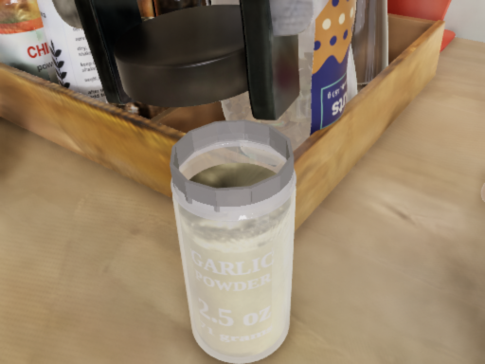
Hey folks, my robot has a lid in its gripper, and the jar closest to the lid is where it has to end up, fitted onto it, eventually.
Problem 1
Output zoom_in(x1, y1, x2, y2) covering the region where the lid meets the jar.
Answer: zoom_in(60, 0, 320, 260)
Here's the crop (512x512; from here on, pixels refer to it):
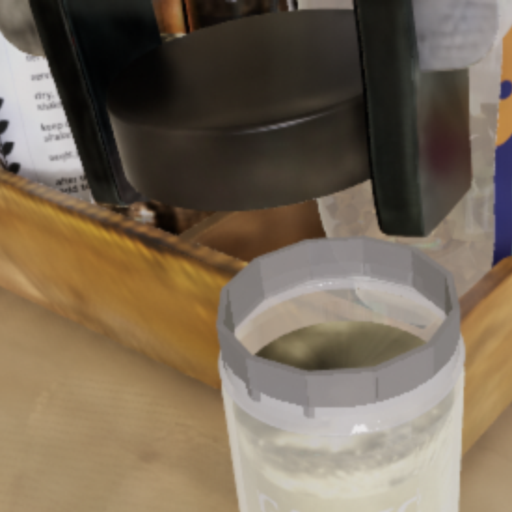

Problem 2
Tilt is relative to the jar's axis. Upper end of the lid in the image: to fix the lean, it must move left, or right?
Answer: right

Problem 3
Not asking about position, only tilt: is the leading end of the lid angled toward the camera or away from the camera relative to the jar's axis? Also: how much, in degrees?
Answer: Toward, 1 deg

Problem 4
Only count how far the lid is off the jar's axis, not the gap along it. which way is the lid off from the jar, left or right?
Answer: left

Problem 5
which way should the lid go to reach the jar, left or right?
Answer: right

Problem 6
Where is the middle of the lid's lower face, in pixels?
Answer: (276, 138)

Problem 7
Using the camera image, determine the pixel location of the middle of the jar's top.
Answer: (337, 298)

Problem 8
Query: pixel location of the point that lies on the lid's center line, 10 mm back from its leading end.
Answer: (264, 80)

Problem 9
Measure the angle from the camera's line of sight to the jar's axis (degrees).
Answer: 56 deg

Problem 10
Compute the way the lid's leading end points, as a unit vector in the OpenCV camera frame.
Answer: [0.13, 0.79, 0.60]

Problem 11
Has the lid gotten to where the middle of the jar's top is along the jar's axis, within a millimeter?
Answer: No

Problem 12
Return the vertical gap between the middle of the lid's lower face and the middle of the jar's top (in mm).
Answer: 32.2 mm

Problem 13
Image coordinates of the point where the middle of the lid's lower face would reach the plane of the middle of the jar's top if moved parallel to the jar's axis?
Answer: (295, 297)
